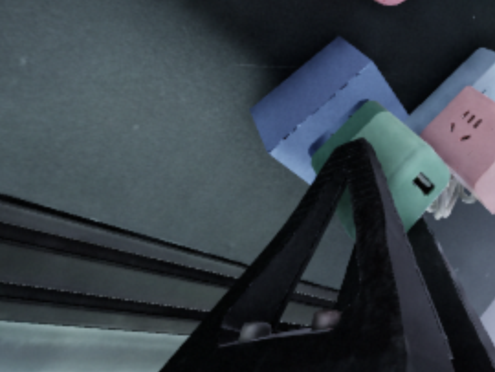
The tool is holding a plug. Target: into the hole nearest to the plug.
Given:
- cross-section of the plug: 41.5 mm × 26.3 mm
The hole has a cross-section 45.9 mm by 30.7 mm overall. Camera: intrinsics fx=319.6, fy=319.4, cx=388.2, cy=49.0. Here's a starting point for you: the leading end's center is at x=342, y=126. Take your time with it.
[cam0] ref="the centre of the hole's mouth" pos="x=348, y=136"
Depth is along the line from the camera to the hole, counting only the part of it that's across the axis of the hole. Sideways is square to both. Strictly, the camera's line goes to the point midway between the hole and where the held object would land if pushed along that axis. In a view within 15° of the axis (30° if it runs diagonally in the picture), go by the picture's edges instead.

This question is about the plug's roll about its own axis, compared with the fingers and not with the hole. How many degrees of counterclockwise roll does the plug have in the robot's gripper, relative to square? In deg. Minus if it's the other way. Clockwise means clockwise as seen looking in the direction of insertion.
1

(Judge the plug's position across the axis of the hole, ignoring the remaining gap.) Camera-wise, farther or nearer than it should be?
Nearer

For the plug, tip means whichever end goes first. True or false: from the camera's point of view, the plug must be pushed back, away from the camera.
True

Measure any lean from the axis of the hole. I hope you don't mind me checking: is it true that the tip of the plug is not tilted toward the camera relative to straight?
Yes

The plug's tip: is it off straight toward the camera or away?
Away, by 7°.

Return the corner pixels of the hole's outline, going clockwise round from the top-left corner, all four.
x=303, y=151, x=366, y=95, x=387, y=123, x=332, y=175

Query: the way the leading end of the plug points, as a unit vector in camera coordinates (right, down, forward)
[-0.50, -0.26, 0.83]

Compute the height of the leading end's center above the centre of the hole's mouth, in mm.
14

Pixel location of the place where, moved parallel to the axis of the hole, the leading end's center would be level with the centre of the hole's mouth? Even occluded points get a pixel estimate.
x=331, y=112
